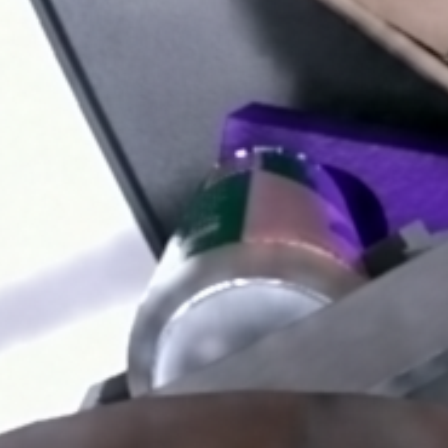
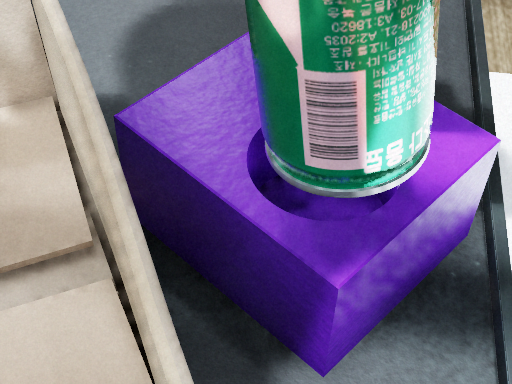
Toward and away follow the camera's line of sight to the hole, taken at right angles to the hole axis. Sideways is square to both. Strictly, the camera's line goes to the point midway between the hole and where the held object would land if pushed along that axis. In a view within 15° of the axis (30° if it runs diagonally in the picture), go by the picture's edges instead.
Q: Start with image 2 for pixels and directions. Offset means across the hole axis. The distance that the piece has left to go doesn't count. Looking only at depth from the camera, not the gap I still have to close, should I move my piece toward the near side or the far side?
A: Toward the far side.

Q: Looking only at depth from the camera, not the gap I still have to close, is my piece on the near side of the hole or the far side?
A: It's on the near side.

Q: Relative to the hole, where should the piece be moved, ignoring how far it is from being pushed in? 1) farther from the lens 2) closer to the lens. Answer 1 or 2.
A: 1

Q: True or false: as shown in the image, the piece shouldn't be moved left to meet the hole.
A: False

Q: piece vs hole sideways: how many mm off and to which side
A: 6.3 mm, right

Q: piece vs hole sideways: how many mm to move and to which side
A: 6.3 mm, left

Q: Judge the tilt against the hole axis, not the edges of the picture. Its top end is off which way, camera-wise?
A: Away from the camera.

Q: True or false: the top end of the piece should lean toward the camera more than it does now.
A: True

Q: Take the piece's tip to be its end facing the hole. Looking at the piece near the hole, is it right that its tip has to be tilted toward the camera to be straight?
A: No

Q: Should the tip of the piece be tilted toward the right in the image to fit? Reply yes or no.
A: no

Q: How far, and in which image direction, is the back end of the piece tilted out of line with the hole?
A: 8° to the left

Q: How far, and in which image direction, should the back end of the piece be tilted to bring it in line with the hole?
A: 8° to the right
